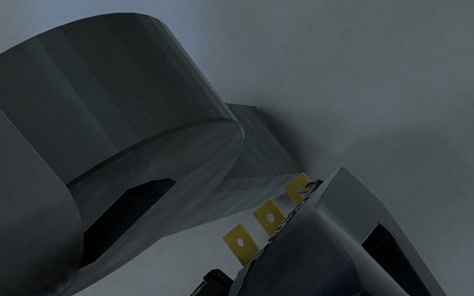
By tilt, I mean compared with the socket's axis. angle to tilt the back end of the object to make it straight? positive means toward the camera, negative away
+5°
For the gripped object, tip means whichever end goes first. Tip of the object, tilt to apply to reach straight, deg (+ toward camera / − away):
-5°
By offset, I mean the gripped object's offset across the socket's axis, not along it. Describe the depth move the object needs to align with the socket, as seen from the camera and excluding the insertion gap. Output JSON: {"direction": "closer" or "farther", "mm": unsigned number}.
{"direction": "closer", "mm": 1.0}
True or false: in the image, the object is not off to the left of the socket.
True
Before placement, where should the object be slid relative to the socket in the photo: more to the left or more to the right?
It should be slid more to the left.
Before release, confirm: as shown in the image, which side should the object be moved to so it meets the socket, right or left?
Left
